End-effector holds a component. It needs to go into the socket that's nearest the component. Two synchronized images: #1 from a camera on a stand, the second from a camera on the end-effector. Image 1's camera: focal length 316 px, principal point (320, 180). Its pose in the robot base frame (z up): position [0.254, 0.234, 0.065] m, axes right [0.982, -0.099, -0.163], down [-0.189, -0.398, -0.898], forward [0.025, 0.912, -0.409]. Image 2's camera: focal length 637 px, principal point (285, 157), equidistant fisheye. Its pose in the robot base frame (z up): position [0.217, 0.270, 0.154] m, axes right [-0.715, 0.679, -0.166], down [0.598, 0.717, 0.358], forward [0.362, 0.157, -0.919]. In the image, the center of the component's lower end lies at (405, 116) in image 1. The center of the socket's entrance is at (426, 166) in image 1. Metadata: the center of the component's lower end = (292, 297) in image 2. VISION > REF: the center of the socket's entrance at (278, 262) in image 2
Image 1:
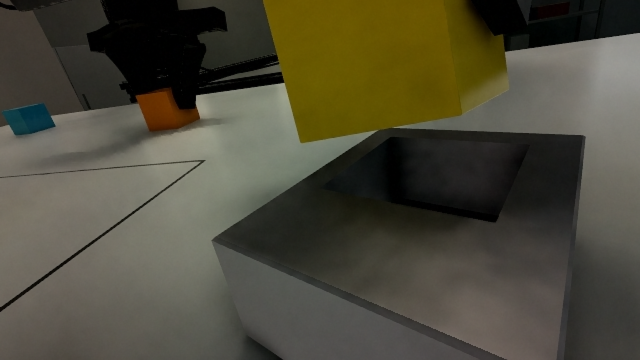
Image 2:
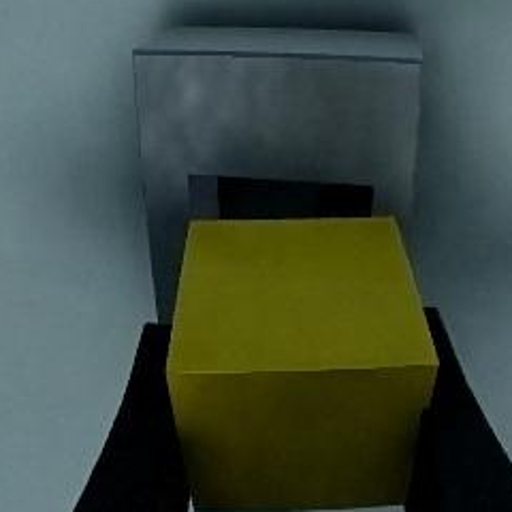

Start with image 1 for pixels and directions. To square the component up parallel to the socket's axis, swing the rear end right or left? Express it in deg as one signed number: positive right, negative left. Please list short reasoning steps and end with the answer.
Leading end at (405, 116)
20 mm back along its center line: (390, 36)
If it were straight, that would be at (401, 32)
The difference has a component of 11.8 px left
At about 4.35 px/mm, that's 11.8 / 4.35 = 2.7 mm
Its rear end leans asin(2.7 / 20) = 8° that way, so its leading end points right
Final answer: 8

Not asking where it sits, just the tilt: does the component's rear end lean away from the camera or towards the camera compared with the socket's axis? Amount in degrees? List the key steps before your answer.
If it were straight, the component would be seen about 75° from end-on
It's seen about 86° from end-on
Its rear end leans 86 - 75 = 11° away from the camera, so its leading end points towards the camera
Final answer: away, 11 degrees

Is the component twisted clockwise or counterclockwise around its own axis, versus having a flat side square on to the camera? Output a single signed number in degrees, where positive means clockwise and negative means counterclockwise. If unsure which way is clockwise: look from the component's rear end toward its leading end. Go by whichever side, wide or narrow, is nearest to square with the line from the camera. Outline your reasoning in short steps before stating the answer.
Across its leading end, its midline runs from (345, 128) to (490, 100)
Square to the camera, that would run from (332, 133) to (490, 96)
So it's rolled about 26° clockwise
Final answer: 26

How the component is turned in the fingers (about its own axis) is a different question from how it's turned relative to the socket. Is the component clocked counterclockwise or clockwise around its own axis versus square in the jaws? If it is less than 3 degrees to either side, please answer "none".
none

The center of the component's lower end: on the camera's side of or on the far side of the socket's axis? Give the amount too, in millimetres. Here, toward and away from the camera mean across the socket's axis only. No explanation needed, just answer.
far side, 2.6 mm

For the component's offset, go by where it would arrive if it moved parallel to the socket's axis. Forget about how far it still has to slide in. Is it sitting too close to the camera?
No

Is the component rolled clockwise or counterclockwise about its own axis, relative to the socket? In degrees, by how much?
0 degrees

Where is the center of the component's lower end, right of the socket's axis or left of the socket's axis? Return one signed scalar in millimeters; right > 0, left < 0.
-4.7
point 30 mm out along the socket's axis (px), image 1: (423, 44)
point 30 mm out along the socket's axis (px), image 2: (250, 341)
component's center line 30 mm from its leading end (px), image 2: (299, 406)
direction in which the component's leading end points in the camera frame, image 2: [-0.03, -0.47, 0.88]
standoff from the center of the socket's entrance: 13.1 mm
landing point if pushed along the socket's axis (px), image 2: (301, 266)
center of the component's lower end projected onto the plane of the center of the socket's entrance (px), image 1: (408, 163)

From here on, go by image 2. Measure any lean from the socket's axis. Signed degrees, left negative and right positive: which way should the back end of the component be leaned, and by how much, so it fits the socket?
-13°
